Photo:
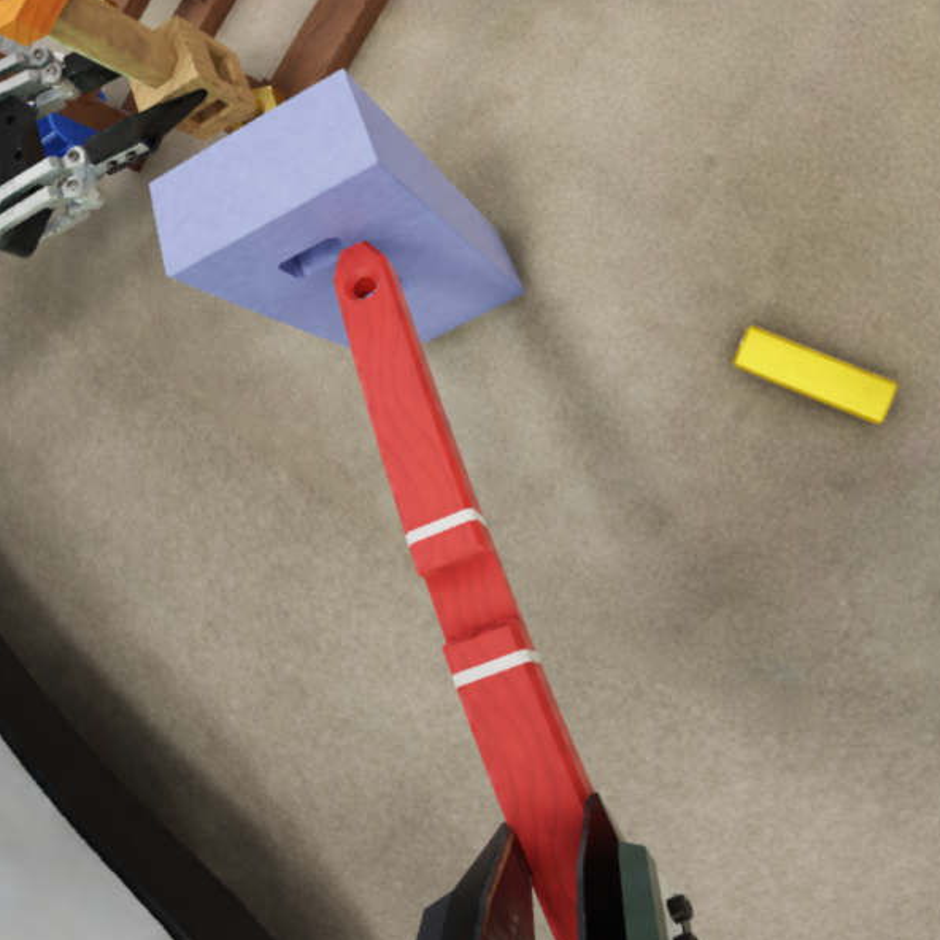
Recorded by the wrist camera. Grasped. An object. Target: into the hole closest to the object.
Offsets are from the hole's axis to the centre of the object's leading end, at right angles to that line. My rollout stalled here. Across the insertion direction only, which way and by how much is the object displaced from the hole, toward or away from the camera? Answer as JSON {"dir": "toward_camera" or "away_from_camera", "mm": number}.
{"dir": "toward_camera", "mm": 2.1}
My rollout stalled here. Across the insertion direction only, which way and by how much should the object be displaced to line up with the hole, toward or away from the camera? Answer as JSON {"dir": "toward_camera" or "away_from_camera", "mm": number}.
{"dir": "away_from_camera", "mm": 2.1}
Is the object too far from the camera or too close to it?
Too close to the camera, by 2.1 mm.
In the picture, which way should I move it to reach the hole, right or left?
left
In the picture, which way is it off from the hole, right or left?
right
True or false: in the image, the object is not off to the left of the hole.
True
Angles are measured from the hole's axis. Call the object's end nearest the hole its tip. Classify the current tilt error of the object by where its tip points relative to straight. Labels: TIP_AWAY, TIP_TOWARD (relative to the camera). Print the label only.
TIP_AWAY
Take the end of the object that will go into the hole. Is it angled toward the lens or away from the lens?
Away from the lens
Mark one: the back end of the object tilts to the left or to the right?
left
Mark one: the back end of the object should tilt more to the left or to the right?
right
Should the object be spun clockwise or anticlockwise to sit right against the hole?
anticlockwise
